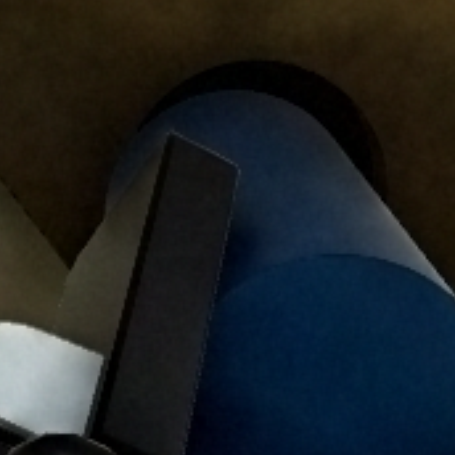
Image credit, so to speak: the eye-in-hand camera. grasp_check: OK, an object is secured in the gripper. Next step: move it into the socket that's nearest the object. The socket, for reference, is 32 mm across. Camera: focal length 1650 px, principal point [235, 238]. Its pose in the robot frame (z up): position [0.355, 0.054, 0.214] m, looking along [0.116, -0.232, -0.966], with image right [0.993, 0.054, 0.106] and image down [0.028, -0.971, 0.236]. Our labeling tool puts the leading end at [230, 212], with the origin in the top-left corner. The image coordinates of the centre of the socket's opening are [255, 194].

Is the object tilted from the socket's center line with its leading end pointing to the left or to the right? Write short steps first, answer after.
Leading end at [230, 212]
50 mm back along its center line: [308, 379]
If it were straight, that would be at [289, 339]
The difference has a component of 19.0 px to the right
At about 11.27 px/mm, that's 19.0 / 11.27 = 1.7 mm
Its tail end leans asin(1.7 / 50) = 2° that way, so its leading end points to the left
So: left

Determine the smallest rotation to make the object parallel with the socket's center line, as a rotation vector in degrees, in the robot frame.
[-4, -2, 0]

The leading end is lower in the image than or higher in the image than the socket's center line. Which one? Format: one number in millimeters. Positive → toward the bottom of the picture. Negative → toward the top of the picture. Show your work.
Leading end at [230, 212], socket at [255, 194]
Gap along the axis ≈ 3.7 mm
Pushed straight in, it lands at [227, 205]
Its miss has a component of 10.9 px toward the bottom of the picture
Scale that way ≈ 8.21 px/mm
Offset = 10.9 / 8.21 = 1.3 mm
So: 1.3

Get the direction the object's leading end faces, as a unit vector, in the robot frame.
[-0.04, 0.07, -1.00]

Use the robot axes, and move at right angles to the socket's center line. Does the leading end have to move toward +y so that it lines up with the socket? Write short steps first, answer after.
Move to the right ≈ 3.3 mm, along [1.00, 0.05, 0.00]
Move toward the bottom of the picture ≈ -1.3 mm, along [0.05, -1.00, 0.00]
y: 3.3 × 0.05 + -1.3 × -1.0 = 1.5 mm
So: yes

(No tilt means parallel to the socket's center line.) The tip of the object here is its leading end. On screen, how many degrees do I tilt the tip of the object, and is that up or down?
4°, down

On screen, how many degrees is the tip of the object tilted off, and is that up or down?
4°, up

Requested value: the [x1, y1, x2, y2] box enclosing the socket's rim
[121, 61, 387, 322]

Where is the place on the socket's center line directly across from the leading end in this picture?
[258, 200]

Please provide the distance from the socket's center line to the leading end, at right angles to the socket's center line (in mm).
3.5 mm
